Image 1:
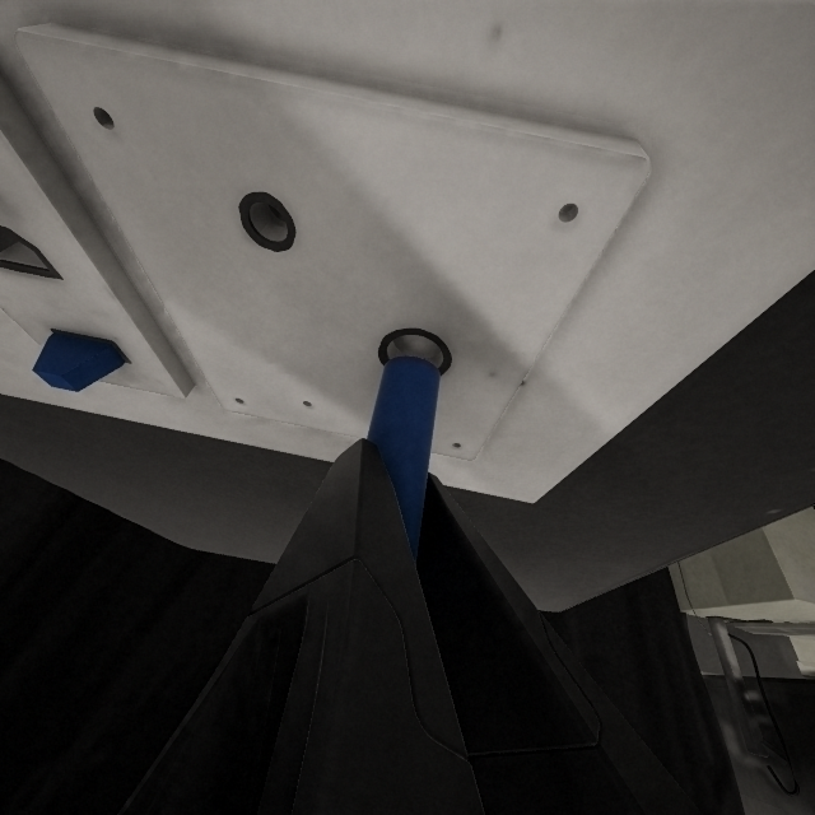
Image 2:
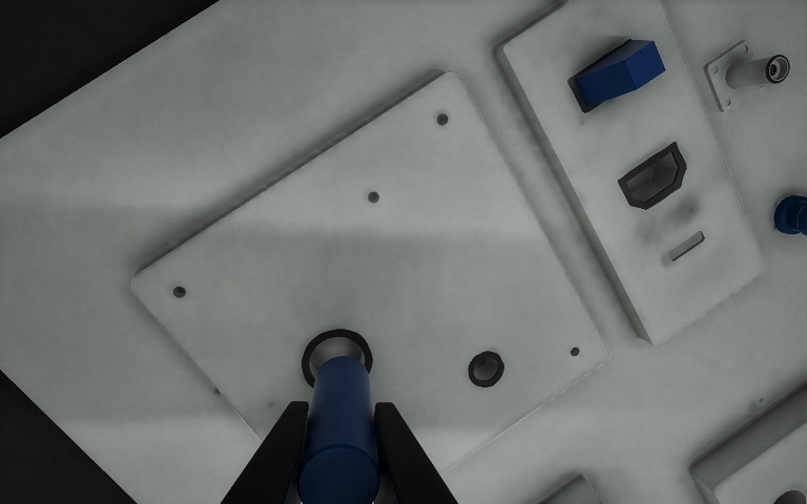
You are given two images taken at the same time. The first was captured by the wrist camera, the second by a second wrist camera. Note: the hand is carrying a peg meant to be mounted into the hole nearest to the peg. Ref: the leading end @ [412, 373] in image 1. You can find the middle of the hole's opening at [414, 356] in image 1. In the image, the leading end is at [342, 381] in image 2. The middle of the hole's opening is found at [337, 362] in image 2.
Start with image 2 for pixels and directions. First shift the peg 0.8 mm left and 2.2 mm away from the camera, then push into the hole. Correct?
No. That move goes the wrong way. Tilt the peg's back end 4° right and 5° away from the camera, pivoting on its leading end. Move the peg 0.8 mm left and 2.2 mm toward the camera. Then slide it straight in.
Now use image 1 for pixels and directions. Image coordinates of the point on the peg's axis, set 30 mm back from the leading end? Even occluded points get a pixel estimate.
[392, 475]
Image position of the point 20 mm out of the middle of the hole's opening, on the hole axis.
[403, 410]
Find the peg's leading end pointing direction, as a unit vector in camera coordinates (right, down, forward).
[0.16, -0.85, 0.50]
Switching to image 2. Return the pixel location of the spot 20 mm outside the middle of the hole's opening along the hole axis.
[341, 394]
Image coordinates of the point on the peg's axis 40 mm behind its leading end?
[340, 456]
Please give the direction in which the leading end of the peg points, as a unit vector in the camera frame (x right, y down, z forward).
[-0.11, -0.13, 0.98]
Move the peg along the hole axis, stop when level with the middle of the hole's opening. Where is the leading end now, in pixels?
[340, 368]
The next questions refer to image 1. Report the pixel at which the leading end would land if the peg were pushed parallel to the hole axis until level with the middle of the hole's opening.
[416, 351]
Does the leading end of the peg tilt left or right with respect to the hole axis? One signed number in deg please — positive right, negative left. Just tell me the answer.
-1
